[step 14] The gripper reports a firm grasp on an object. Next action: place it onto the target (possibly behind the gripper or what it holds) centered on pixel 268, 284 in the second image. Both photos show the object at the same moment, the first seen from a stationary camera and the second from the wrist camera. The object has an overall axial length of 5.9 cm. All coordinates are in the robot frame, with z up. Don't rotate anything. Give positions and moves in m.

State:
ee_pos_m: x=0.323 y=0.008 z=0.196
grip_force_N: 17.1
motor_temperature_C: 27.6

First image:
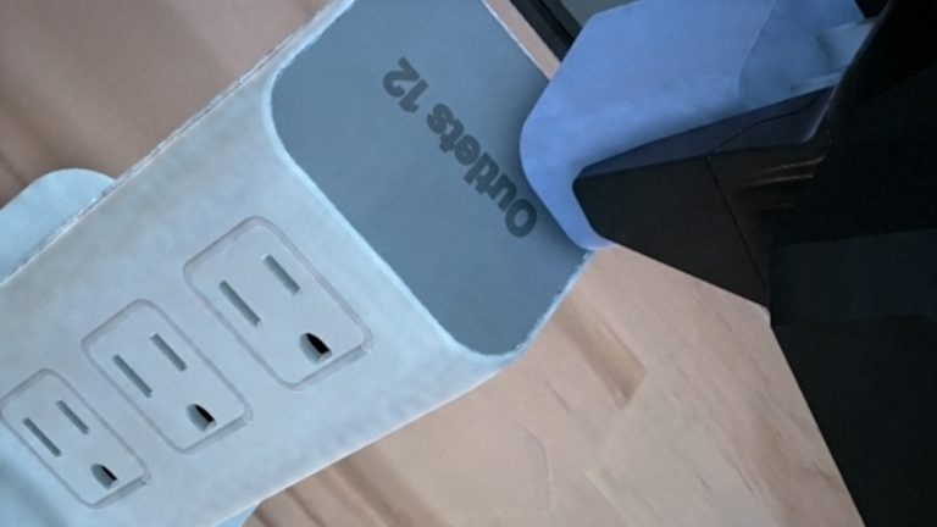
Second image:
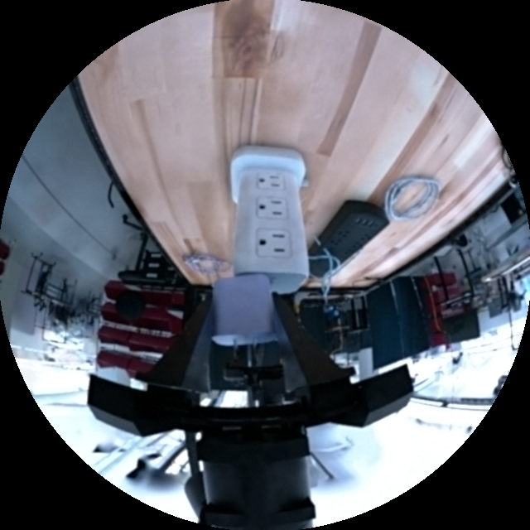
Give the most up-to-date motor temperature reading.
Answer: 27.6 C

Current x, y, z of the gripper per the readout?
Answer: x=0.323 y=0.008 z=0.196
